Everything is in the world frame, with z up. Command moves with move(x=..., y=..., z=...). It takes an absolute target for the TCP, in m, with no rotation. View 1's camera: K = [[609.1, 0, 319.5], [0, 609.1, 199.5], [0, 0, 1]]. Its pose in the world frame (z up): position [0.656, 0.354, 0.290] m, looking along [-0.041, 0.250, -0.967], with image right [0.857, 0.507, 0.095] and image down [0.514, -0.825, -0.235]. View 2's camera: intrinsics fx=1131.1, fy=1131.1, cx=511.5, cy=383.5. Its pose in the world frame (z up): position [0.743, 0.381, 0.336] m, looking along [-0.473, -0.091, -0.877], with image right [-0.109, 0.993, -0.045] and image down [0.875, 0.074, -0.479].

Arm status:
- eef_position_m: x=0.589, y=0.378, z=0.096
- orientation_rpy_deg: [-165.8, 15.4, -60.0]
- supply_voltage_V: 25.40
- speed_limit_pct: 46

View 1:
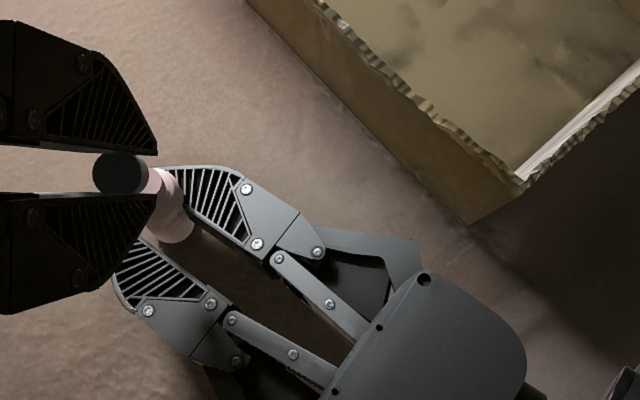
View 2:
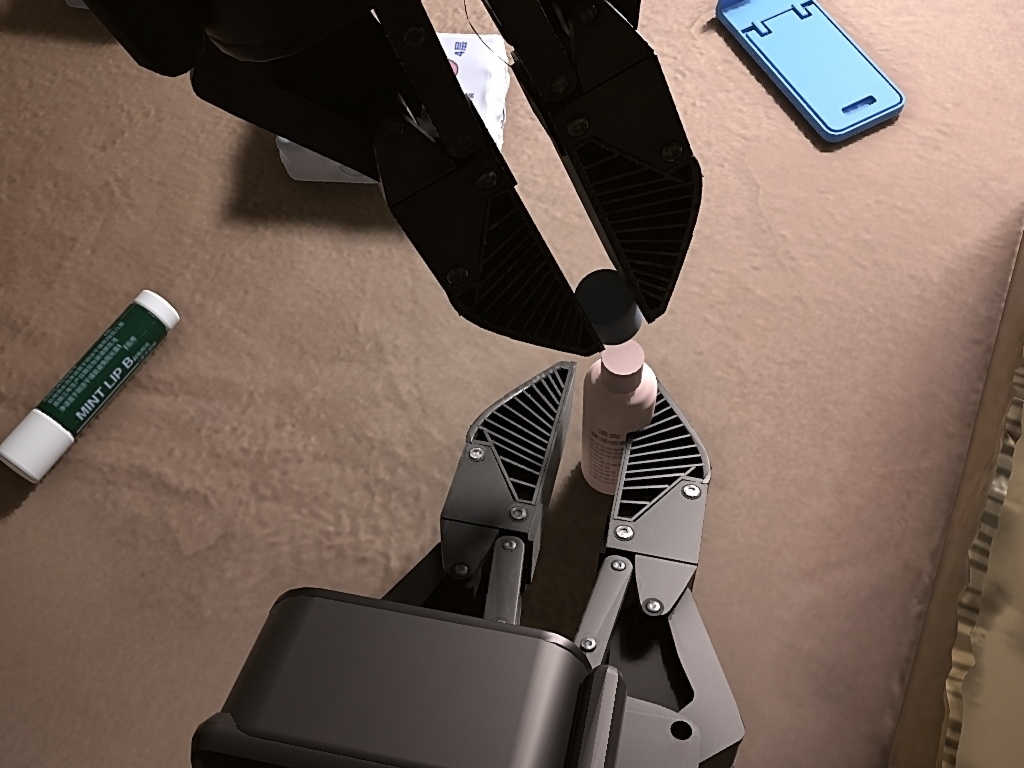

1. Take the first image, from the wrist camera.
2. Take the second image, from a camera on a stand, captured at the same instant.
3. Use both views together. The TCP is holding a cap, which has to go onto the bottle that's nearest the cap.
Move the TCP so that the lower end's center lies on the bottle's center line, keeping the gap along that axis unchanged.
move(x=0.591, y=0.381, z=0.096)
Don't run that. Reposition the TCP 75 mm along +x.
move(x=0.664, y=0.378, z=0.096)
